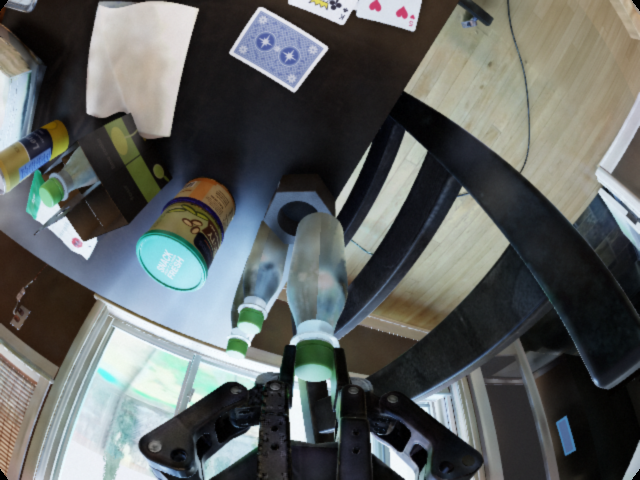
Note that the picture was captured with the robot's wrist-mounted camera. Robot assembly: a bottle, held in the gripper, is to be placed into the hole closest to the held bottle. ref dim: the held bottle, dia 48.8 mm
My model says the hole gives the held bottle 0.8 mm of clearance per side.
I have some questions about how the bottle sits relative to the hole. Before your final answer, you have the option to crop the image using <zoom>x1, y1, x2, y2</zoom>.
<zoom>170, 130, 480, 440</zoom>
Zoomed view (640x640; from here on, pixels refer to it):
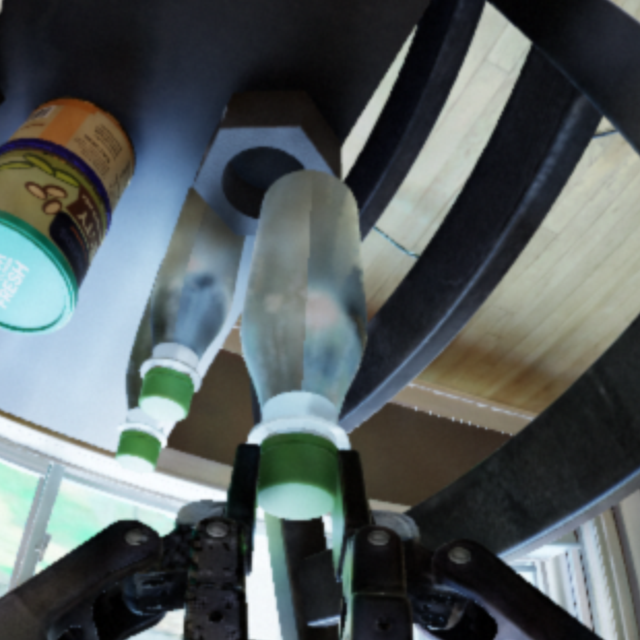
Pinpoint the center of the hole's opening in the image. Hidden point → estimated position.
(265, 185)
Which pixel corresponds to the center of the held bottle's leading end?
(309, 212)
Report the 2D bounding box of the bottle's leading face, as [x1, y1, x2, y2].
[262, 169, 357, 252]
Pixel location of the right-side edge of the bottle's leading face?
(356, 218)
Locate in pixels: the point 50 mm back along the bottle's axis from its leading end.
(306, 271)
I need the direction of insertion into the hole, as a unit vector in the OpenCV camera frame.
[0.04, -0.62, 0.78]
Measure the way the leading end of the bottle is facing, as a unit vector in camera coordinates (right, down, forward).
[0.02, -0.53, 0.85]
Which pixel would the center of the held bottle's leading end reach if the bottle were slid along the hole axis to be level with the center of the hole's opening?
(311, 178)
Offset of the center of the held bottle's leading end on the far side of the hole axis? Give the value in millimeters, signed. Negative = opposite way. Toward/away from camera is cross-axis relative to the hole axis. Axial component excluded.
-8.4
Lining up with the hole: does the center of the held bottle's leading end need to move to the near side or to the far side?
far side
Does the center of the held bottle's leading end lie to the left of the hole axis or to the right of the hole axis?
right
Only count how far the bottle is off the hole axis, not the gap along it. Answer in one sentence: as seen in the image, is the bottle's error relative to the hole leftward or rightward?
Its error is rightward.
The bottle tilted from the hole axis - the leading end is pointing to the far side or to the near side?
far side
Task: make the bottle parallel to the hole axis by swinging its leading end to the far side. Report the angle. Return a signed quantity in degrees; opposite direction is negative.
-6
